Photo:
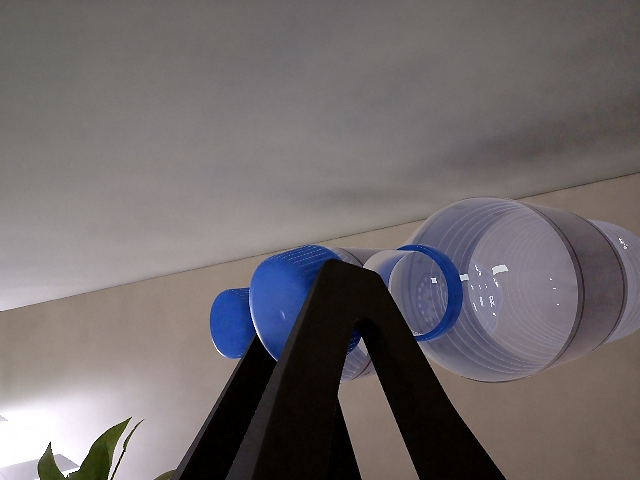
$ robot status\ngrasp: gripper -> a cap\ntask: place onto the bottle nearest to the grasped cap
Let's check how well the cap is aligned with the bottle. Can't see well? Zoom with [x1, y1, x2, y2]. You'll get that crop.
[250, 210, 470, 430]
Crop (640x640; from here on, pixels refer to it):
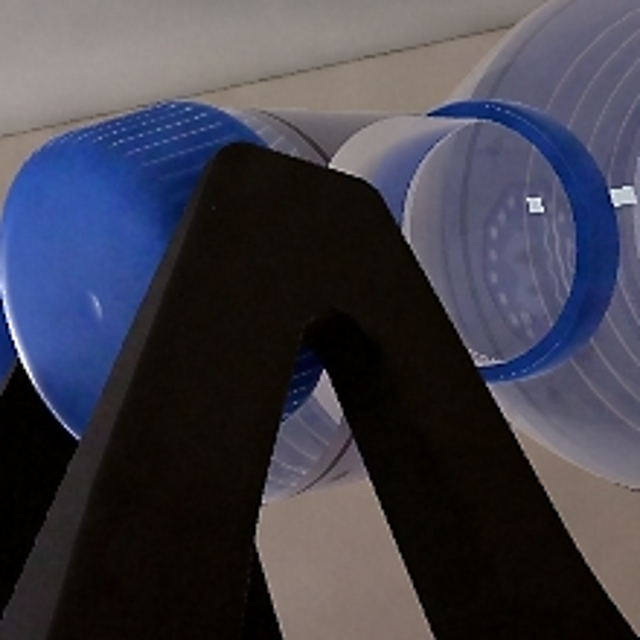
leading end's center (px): x=209, y=265
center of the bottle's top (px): x=404, y=245
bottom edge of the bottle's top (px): x=415, y=377
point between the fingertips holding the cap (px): x=198, y=243
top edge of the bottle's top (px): x=393, y=116
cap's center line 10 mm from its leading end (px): x=120, y=297
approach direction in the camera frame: [0.73, 0.04, 0.68]
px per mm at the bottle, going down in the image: 10.1
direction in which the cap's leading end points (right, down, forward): [0.74, -0.18, 0.65]
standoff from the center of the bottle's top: 0.025 m
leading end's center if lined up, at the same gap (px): x=222, y=257
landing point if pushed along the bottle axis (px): x=391, y=252
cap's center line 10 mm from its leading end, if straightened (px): x=121, y=271
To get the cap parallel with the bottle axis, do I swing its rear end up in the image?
yes
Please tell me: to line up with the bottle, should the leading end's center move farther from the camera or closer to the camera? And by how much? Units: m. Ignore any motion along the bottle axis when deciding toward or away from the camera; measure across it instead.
0.002 m closer
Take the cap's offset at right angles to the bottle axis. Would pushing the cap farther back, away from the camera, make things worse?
Yes
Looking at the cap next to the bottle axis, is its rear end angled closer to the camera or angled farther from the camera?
farther
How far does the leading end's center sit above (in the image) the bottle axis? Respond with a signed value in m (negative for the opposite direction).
-0.001
